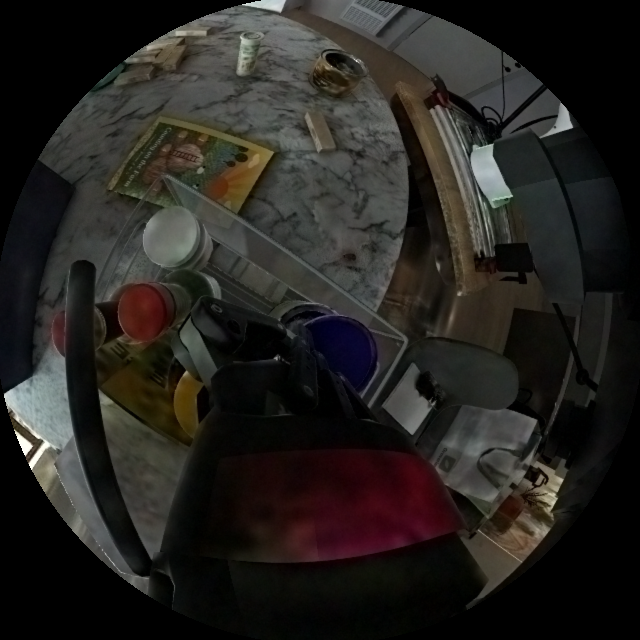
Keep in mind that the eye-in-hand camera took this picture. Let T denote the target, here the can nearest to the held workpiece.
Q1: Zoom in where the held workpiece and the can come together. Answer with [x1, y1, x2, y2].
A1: [240, 280, 410, 450]
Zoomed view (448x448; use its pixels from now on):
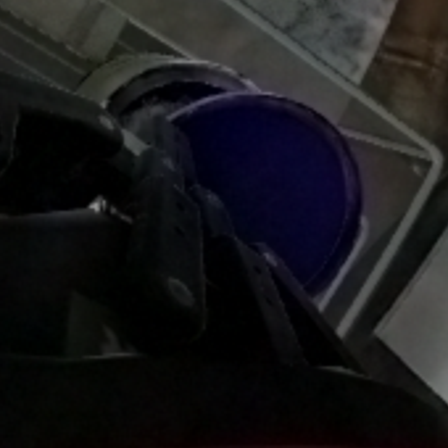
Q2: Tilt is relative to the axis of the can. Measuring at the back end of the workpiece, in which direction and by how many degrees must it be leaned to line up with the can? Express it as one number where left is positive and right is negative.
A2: -7°
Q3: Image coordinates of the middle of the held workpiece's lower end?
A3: (235, 215)
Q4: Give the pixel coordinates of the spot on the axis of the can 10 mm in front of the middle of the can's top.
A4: (197, 178)
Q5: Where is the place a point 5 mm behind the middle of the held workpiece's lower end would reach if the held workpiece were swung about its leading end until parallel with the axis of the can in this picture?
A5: (241, 219)
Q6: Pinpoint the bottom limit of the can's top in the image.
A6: (189, 273)
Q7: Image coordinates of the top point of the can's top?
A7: (187, 59)
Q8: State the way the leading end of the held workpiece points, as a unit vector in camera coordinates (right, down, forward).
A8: [-0.24, -0.25, 0.94]
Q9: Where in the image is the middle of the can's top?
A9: (188, 171)
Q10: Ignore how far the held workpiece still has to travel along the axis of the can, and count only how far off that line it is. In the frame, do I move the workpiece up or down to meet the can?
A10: up
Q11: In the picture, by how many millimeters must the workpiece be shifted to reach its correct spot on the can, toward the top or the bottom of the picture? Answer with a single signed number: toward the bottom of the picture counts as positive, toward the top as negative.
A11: -6.0 mm
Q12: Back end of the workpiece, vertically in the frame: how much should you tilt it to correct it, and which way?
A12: 6°, up
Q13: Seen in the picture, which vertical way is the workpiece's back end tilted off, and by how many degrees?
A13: Down, 6°
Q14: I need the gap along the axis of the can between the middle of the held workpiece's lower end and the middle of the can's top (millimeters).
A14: 37.4
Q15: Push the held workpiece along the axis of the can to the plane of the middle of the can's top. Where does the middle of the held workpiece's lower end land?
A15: (196, 185)
